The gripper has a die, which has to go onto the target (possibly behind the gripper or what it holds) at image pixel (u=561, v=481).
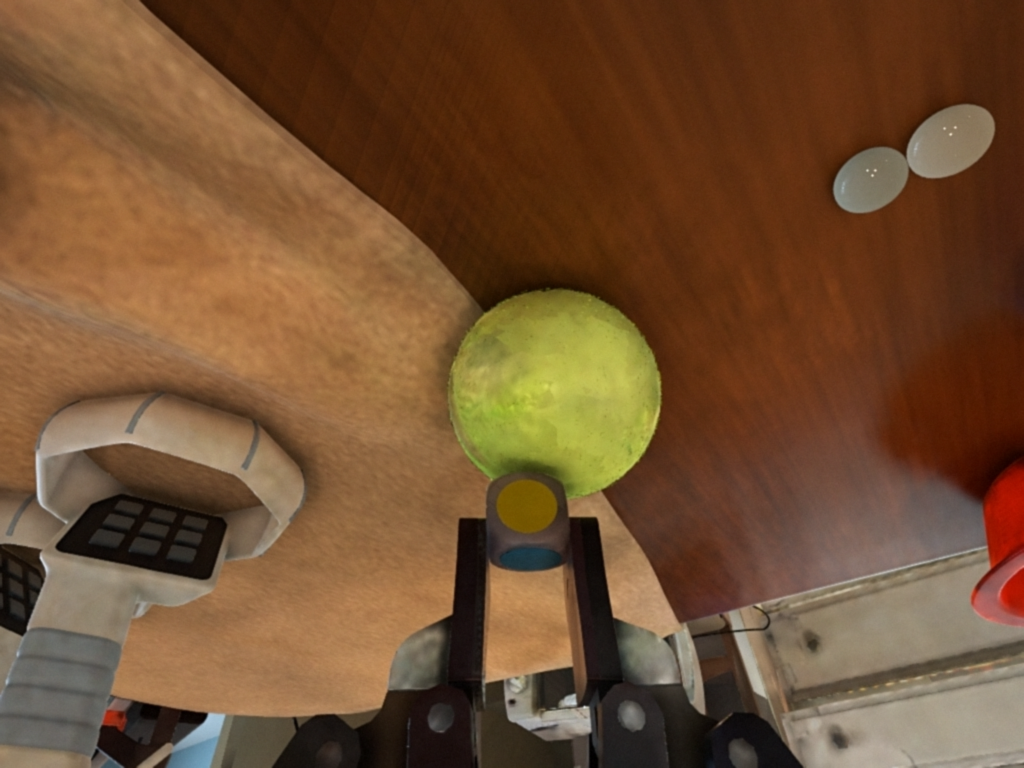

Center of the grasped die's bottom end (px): (525, 488)
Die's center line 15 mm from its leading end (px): (527, 542)
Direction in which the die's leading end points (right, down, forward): [-0.02, -0.77, 0.63]
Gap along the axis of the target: 2.7 mm
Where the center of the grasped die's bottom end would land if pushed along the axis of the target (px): (524, 480)
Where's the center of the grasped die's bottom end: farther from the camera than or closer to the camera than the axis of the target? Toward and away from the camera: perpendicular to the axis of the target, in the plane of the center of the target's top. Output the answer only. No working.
Closer
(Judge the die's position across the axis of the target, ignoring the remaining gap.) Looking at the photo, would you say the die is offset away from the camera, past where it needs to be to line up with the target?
No
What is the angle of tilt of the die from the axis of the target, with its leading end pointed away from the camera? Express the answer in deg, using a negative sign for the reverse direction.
-5
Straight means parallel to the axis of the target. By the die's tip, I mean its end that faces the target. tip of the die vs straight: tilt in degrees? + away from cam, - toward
-5°
